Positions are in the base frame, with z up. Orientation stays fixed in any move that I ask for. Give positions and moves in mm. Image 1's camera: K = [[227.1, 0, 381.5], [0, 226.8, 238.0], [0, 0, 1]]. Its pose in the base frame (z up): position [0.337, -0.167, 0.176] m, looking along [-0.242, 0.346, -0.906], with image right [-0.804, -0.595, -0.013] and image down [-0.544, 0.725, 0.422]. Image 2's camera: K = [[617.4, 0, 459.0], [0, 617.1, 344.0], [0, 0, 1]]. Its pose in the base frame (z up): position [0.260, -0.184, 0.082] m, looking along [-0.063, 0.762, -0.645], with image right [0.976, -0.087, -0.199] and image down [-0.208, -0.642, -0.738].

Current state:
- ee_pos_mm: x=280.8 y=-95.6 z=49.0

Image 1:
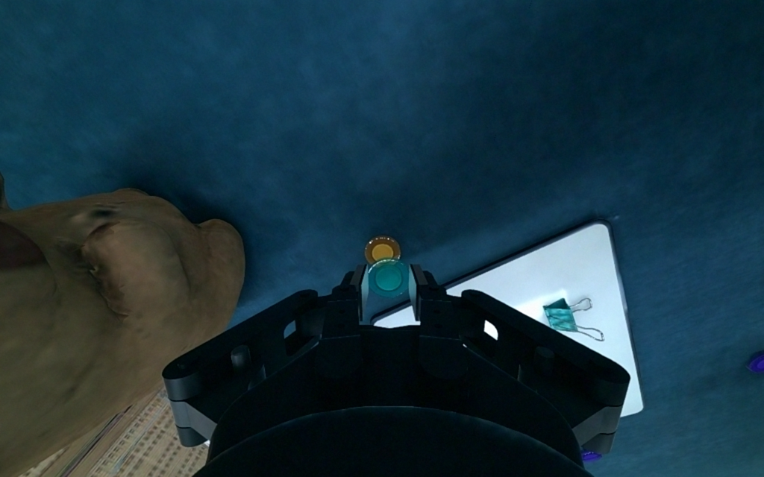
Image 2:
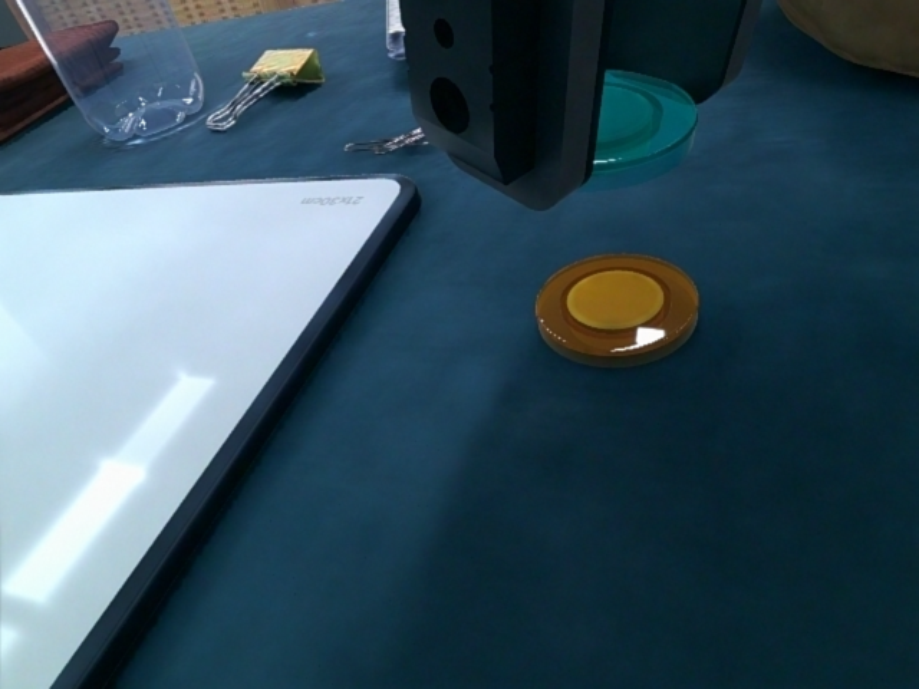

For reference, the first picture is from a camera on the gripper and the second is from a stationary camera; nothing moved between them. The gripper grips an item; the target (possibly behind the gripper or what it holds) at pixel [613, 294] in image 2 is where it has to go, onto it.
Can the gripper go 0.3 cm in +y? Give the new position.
x=280.8 y=-92.6 z=49.0
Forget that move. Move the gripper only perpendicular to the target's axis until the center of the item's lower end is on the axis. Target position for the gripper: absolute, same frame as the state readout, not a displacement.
x=284.3 y=-92.8 z=49.0
